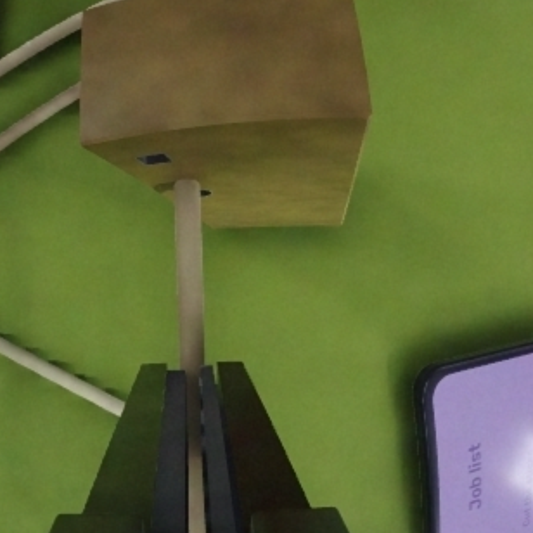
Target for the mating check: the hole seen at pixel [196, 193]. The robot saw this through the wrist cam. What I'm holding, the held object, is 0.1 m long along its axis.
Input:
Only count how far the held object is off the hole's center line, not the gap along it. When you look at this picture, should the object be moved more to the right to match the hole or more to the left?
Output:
right
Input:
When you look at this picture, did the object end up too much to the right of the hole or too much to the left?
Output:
left
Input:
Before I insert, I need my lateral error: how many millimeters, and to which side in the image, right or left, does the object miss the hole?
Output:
1.6 mm, left
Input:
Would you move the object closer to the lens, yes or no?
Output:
No
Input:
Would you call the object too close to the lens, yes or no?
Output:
Yes
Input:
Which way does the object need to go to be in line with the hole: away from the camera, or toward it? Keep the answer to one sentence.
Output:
It needs to go away from the camera.
